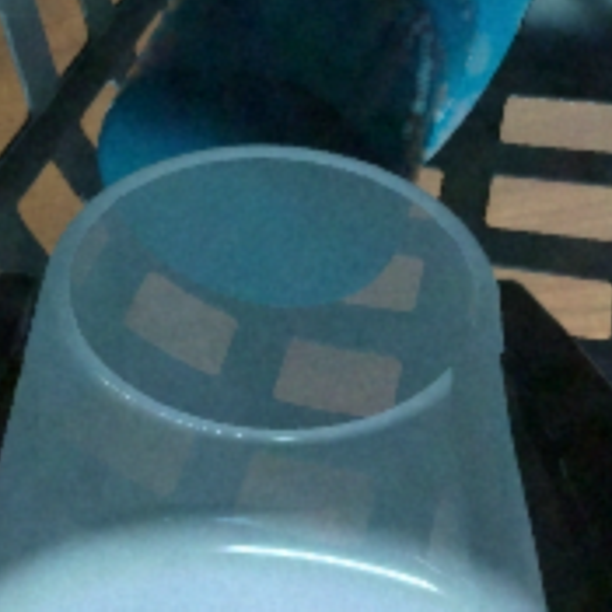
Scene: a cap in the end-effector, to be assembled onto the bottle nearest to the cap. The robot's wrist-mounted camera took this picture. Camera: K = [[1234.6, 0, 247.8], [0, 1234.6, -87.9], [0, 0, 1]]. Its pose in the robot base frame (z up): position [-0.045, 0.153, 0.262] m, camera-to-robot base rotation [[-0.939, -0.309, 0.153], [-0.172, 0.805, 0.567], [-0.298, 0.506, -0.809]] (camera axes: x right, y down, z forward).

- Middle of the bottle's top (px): (240, 201)
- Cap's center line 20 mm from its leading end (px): (257, 578)
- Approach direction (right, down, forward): [0.30, -0.51, 0.81]
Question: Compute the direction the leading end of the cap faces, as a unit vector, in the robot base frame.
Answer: [0.24, 0.03, -0.97]
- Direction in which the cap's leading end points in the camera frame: [0.06, -0.54, 0.84]
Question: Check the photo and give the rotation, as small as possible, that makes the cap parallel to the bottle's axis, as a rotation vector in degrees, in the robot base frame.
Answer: [-2, 14, 0]
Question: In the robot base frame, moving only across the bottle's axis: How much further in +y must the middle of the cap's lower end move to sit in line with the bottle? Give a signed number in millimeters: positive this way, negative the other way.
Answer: +0.8
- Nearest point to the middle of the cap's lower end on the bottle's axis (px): (203, 287)
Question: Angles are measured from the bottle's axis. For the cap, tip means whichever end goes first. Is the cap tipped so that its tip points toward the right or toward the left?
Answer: Its tip points toward the left.
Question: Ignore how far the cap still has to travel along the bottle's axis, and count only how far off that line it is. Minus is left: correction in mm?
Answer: -5.1 mm
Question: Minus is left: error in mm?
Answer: 5.1 mm
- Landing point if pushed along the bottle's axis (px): (303, 217)
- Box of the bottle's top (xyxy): [93, 73, 397, 316]
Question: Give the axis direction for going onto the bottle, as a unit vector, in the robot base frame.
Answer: [0.00, 0.00, -1.00]
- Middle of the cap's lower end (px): (270, 305)
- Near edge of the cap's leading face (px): (335, 147)
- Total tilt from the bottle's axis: 14°
